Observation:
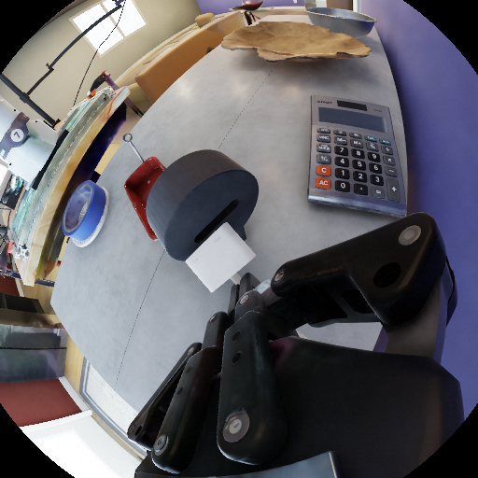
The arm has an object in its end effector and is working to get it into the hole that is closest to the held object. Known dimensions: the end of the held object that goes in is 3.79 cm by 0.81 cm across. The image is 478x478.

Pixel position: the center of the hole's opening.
(216, 221)
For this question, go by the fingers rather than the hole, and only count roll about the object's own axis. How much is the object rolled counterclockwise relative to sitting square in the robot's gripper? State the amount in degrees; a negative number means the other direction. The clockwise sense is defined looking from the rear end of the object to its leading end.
+6
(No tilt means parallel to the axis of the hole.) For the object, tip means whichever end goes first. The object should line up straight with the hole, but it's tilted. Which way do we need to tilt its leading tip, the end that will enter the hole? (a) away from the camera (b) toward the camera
a
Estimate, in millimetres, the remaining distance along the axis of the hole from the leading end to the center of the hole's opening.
6 mm
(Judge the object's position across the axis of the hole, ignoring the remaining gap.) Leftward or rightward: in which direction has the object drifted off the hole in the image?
Leftward
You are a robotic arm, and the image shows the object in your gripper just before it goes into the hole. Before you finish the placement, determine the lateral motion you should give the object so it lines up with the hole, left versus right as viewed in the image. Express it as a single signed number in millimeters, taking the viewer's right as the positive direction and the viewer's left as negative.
+14 mm
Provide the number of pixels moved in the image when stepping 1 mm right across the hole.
1.6
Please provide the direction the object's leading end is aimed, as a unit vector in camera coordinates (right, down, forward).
[-0.66, -0.75, 0.07]
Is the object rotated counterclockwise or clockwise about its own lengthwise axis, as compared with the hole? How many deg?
14° counterclockwise
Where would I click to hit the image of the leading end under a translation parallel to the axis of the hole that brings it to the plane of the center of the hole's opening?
(199, 235)
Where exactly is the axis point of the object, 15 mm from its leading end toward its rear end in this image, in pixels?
(221, 261)
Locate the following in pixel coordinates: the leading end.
(205, 242)
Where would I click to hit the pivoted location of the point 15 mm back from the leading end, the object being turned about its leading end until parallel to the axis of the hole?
(219, 260)
